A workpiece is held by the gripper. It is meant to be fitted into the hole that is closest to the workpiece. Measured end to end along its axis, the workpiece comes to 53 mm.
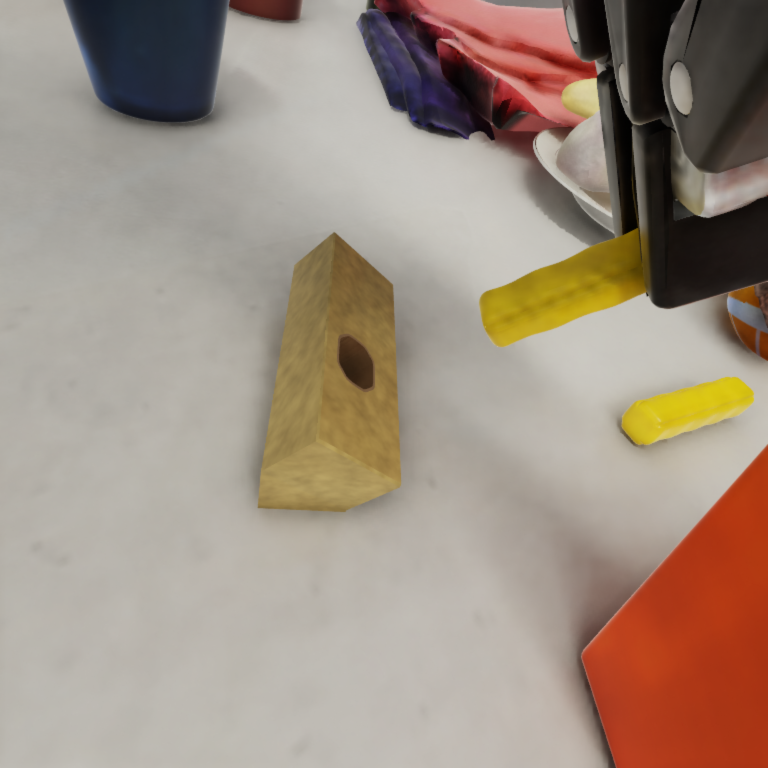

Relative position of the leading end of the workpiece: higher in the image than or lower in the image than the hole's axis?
Lower
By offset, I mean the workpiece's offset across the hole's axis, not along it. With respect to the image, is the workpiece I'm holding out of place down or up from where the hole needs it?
down
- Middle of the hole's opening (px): (356, 362)
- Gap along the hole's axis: 30 mm
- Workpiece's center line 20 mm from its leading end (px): (577, 286)
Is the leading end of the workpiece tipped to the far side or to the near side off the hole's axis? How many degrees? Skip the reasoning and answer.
7 degrees to the near side
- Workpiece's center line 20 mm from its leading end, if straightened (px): (570, 274)
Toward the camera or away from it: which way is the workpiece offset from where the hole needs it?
Away
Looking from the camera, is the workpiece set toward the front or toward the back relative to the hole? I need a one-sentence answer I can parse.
It is set toward the back.
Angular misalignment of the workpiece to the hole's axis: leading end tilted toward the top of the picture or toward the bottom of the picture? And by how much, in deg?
9 degrees up
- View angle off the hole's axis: 58 degrees
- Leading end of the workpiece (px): (485, 323)
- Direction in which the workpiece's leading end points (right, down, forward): [-0.86, 0.33, 0.39]
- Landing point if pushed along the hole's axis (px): (384, 381)
